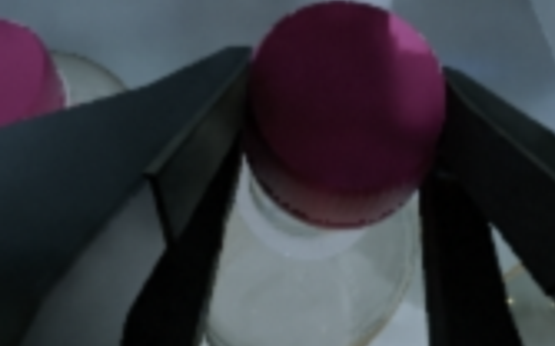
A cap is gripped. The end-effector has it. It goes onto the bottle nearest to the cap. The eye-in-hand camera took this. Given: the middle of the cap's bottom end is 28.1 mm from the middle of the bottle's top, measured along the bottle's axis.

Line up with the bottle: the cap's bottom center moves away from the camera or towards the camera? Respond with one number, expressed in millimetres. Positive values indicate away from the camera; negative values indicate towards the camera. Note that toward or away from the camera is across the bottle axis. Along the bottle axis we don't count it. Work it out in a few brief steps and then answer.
Bottom at [336, 127], bottle at [310, 157]
Gap along the axis ≈ 28.1 mm
Pushed straight on, it lands at [322, 185]
Its miss has a component of 23.7 px towards the camera
Scale that way ≈ 5.16 px/mm
Offset = 23.7 / 5.16 = 4.6 mm
Answer: 4.6

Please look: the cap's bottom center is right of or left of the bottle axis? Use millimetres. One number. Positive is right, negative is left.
3.3

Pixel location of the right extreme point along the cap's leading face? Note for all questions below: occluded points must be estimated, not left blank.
[429, 151]

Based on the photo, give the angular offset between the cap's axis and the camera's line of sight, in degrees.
23°

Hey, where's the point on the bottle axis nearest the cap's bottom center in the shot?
[322, 96]
